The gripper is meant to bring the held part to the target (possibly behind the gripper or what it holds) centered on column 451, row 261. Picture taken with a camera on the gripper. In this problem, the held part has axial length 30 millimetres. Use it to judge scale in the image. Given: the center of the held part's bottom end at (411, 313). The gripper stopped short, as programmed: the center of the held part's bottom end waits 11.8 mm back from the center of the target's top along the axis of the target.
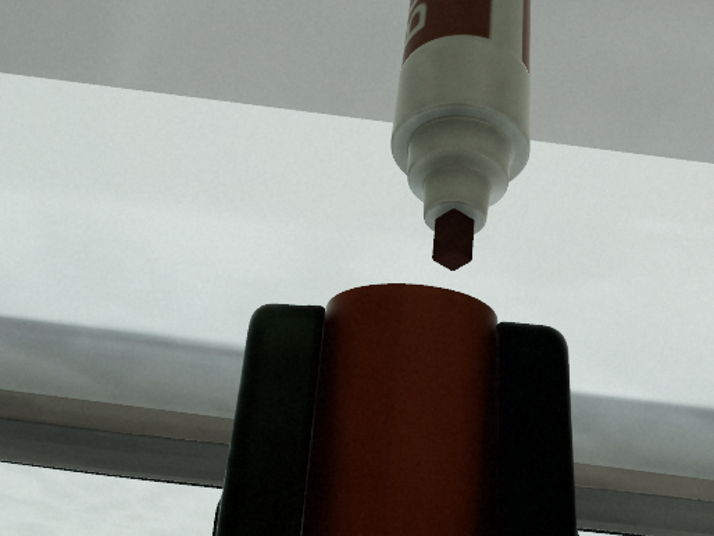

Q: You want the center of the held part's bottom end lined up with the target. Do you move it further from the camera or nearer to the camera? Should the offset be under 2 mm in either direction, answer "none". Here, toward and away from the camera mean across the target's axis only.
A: Further
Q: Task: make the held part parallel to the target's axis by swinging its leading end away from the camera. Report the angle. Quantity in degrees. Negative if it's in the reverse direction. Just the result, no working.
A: 13
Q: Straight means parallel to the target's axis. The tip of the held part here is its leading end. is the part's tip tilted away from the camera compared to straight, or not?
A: no
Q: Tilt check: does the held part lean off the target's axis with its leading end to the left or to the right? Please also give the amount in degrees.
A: 1° left
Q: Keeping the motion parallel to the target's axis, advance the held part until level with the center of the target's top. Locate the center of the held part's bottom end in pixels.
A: (420, 224)
